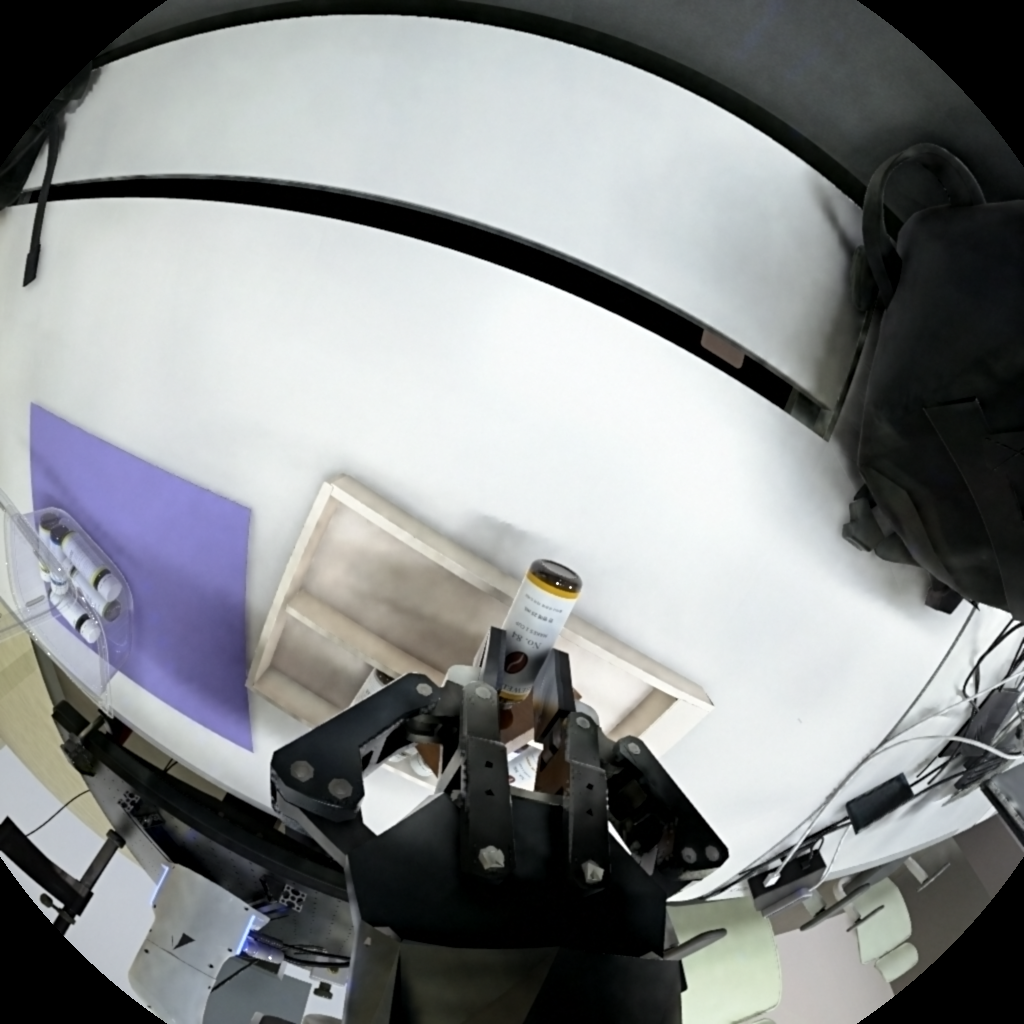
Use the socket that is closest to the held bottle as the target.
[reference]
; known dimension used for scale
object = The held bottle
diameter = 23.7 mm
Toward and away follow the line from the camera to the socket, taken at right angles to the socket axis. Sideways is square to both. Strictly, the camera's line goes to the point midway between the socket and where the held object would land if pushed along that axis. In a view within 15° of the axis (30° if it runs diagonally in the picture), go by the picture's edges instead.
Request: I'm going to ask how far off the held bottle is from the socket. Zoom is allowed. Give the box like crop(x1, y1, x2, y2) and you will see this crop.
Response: crop(400, 530, 660, 790)
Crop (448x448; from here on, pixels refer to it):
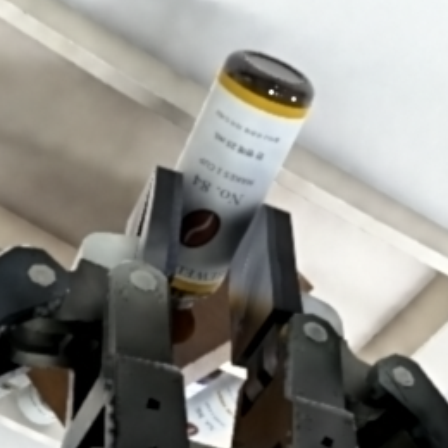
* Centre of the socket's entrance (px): (158, 308)
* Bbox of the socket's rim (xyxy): [120, 274, 195, 343]
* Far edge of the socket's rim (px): (176, 290)
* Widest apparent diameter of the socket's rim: 87 px
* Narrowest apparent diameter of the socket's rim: 52 px
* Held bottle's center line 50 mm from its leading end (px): (243, 135)
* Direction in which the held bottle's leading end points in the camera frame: [-0.38, 0.91, 0.17]
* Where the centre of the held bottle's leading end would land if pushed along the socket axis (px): (150, 307)
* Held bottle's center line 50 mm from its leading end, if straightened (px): (281, 164)
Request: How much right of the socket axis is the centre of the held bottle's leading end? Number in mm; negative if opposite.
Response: -2
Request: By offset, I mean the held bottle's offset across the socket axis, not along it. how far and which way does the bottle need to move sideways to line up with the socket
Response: 2 mm right
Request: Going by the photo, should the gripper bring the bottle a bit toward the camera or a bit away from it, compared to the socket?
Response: A bit away from the camera, 2 mm.
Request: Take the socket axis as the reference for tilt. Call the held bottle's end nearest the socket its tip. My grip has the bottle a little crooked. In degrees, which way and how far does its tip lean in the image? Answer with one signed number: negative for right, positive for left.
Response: -14°
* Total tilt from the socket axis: 14°
